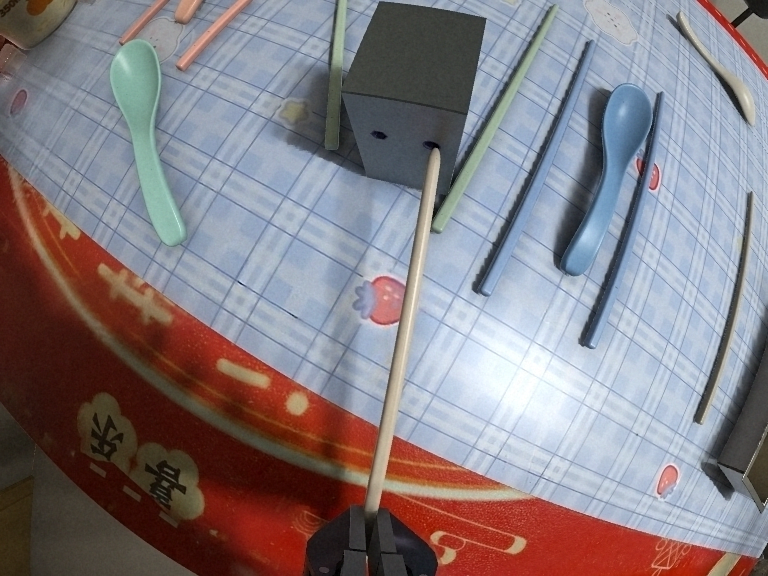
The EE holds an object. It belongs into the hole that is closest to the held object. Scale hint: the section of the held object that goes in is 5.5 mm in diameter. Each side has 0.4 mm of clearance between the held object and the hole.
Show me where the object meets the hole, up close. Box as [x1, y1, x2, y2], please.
[390, 120, 490, 220]
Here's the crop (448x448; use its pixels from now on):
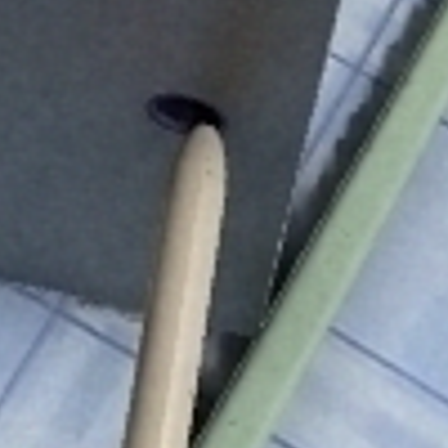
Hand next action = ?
Tilt the object's tail end 4.8° left and 7.1° toward the camera, pivoting on its leading end. Move the object 1.7 mm left. Then guide it straight in.
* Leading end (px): (205, 124)
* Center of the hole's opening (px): (187, 116)
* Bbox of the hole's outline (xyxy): [152, 97, 222, 134]
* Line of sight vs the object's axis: 69.0°
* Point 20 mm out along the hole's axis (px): (136, 315)
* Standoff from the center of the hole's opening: 0.3 mm
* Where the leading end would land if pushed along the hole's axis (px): (206, 122)
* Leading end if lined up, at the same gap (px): (186, 118)
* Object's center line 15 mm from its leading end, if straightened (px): (168, 272)
